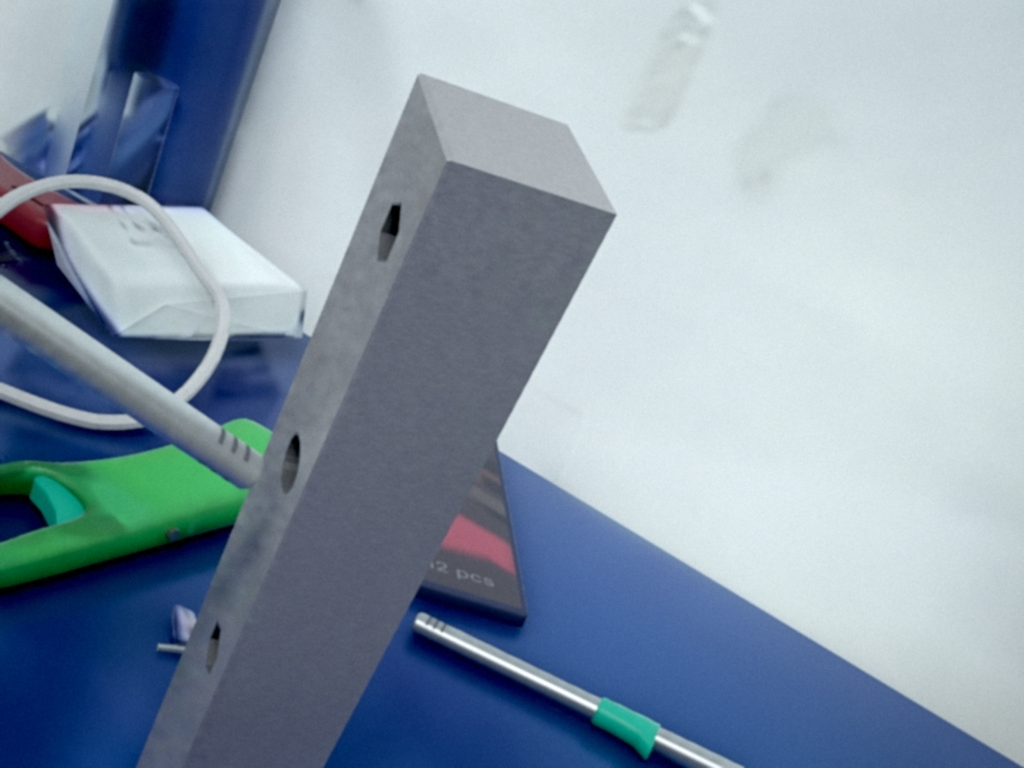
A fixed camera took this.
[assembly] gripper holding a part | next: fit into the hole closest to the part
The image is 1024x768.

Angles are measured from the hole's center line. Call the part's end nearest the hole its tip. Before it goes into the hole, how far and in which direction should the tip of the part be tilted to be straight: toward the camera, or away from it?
13° toward the camera

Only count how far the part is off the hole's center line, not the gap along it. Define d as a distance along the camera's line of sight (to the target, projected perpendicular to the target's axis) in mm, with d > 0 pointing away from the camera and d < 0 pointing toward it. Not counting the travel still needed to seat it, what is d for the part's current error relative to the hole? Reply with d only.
-1.6

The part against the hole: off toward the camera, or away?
toward the camera

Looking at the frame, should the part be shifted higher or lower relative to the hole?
Higher

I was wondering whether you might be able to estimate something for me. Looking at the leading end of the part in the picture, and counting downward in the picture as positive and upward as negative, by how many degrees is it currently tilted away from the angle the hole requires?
+20°

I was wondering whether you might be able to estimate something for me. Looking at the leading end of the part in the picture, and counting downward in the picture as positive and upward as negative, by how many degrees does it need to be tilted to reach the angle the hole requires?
-20°
